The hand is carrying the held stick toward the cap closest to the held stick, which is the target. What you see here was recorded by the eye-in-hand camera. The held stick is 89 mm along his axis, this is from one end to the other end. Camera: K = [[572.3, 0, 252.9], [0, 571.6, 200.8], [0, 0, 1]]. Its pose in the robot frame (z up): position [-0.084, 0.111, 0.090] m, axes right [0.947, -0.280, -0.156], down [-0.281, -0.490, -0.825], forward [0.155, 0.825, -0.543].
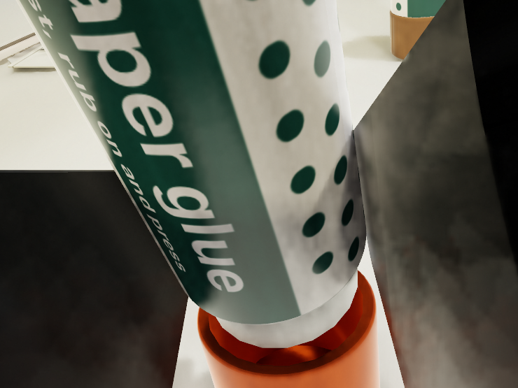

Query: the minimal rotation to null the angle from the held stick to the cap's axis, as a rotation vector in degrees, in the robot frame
[-12, 8, 0]
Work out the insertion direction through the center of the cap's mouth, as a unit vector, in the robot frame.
[0.00, 0.00, -1.00]
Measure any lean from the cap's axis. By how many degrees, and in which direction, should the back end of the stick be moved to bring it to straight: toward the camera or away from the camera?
14°, away from the camera
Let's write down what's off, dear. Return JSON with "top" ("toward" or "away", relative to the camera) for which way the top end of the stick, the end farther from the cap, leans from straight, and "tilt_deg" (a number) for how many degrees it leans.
{"top": "toward", "tilt_deg": 14}
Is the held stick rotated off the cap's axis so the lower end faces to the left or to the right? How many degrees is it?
Right, 5°
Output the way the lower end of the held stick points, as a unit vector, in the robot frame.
[0.14, 0.21, -0.97]
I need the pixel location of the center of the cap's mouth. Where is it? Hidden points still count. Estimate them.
[284, 304]
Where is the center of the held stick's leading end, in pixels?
[281, 278]
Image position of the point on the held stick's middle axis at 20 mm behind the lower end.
[252, 193]
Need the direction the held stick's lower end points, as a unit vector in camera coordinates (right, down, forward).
[0.22, 0.65, 0.72]
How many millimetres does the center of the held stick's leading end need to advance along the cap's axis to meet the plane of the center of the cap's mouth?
5 mm
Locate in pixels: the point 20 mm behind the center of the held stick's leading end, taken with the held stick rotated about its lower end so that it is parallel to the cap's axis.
[262, 168]
